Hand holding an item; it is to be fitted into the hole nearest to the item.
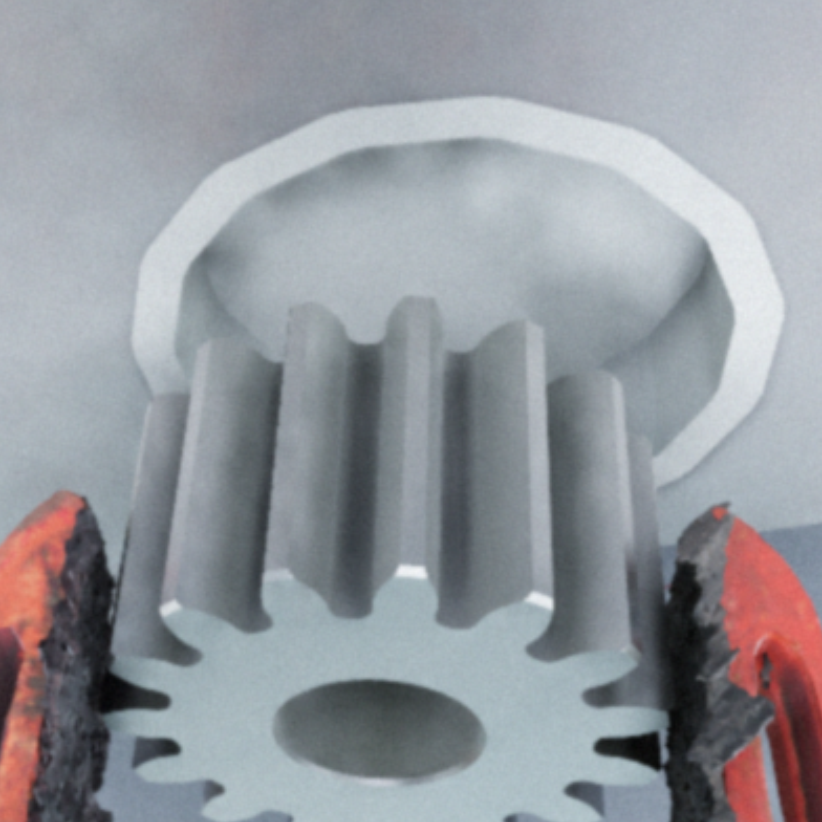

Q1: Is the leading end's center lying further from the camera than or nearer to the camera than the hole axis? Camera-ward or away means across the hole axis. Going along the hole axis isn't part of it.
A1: further

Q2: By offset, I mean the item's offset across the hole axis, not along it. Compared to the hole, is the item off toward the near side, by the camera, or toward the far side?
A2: Toward the far side, 1.4 mm.

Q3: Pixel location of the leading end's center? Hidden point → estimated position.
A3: (389, 471)

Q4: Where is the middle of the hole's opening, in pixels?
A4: (445, 352)

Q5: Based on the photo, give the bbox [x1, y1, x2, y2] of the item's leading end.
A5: [142, 294, 649, 612]

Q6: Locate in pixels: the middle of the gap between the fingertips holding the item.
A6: (382, 552)

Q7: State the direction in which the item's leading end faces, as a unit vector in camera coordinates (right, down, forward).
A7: [0.11, -0.78, 0.61]

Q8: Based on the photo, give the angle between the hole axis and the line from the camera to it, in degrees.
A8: 47.5

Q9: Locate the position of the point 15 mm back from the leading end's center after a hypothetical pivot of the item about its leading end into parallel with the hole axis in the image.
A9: (383, 621)

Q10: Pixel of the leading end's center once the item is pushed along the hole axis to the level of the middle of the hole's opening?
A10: (393, 362)
